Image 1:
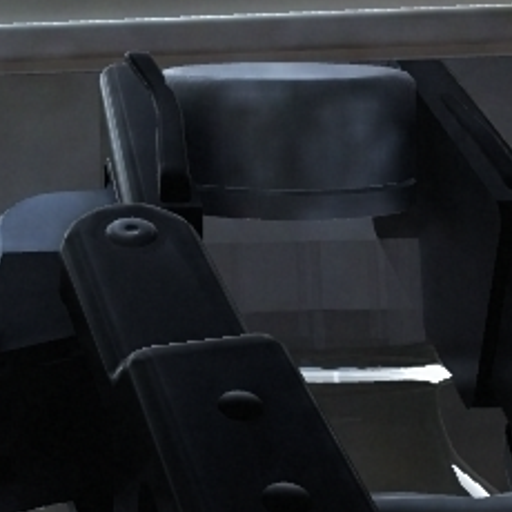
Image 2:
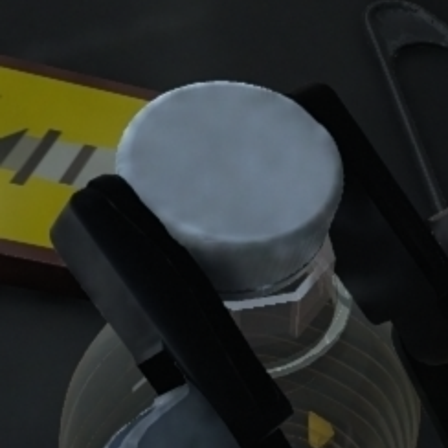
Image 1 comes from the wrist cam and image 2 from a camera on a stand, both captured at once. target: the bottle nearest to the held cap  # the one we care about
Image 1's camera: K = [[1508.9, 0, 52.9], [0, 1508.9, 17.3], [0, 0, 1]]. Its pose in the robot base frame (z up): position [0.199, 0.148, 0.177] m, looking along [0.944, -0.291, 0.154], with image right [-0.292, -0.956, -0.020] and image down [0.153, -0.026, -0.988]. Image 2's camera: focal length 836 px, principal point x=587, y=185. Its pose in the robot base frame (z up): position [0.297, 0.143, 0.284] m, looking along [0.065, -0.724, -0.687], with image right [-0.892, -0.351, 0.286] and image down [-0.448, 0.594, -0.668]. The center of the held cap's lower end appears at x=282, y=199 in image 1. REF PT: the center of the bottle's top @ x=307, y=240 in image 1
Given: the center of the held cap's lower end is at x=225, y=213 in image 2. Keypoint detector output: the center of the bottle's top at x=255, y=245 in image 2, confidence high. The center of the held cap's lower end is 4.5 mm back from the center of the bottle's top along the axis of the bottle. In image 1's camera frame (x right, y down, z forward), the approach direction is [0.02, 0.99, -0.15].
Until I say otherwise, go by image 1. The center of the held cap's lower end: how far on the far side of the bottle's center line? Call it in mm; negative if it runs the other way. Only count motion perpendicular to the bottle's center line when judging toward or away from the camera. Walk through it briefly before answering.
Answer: Image 1: bottom at x=282, y=199, bottle at x=307, y=240
Image 2: bottom at x=225, y=213, bottle at x=255, y=245
Let g be the gap along the axis, d the offset away from image 1's camera, and s the offset to the right in image 1
s ≈ -2.4 mm
In image 1 it looks 4.5 mm out along the axis: 1.0 g = 4.5
In image 2 it looks 4.7 mm out along the axis: 0.62 g + 0.69 d + 0.38 s = 4.7
Solving: g = 4.5 mm, d = 4.1 mm
Answer: 4.1
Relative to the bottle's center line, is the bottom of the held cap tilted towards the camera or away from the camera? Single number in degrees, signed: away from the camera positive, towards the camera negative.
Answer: 10
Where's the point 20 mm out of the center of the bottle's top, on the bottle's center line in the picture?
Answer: x=298, y=52
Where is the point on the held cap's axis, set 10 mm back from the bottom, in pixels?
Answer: x=282, y=108
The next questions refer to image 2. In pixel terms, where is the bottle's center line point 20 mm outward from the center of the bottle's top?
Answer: x=257, y=153
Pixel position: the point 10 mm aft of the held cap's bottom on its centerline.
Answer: x=234, y=175
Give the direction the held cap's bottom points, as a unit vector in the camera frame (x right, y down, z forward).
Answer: [-0.43, 0.55, 0.72]
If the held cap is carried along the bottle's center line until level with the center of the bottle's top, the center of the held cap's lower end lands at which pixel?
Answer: x=226, y=233
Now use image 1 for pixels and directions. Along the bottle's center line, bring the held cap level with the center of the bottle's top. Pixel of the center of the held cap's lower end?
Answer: x=284, y=241
